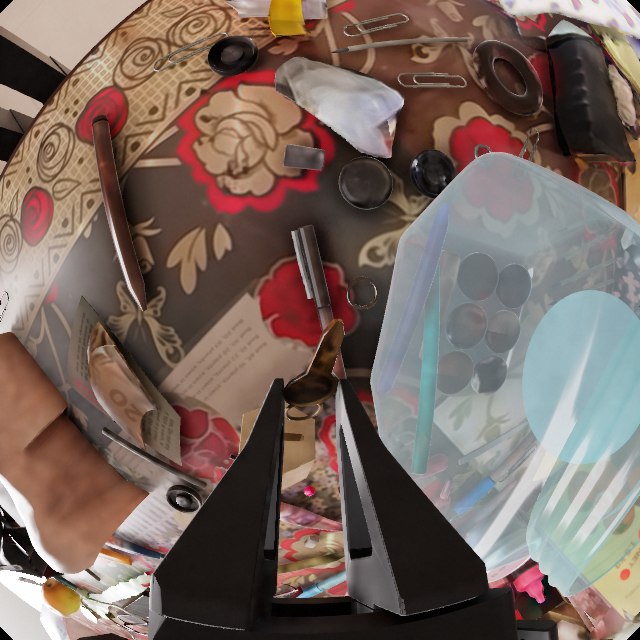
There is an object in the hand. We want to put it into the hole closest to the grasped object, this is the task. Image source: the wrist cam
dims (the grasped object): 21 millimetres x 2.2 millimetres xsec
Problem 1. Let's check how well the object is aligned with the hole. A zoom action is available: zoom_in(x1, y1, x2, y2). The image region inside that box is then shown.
zoom_in(210, 290, 400, 480)
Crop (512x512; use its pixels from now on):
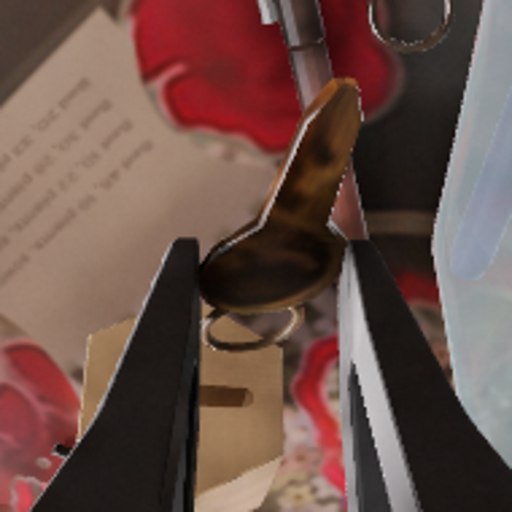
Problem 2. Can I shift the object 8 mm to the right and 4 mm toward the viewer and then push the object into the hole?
No. That move goes the wrong way. Swing the object's tail end 6 degrees to the left and 7 degrees toward the viewer, pivoting on its leading end. Twist it 12 degrees clockwise, as seen from its tail end. Shift the object 8 mm to the left and 4 mm toward the viewer. Then push it straight in.
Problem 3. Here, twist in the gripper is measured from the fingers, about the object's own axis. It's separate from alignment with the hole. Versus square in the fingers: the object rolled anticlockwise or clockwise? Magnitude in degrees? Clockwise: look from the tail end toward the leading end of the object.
13 degrees anticlockwise
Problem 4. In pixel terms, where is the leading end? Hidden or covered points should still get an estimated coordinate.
(241, 349)
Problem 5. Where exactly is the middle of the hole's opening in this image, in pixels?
(183, 394)
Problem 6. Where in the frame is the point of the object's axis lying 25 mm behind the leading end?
(279, 254)
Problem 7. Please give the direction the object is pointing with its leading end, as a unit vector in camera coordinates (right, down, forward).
[-0.24, 0.74, 0.63]
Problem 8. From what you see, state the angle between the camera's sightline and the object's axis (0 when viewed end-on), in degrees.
32
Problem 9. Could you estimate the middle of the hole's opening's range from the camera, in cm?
13.6 cm
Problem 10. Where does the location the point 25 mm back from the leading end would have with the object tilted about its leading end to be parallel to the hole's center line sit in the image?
(258, 270)
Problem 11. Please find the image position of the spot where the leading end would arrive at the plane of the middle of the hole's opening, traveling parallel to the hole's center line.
(236, 376)
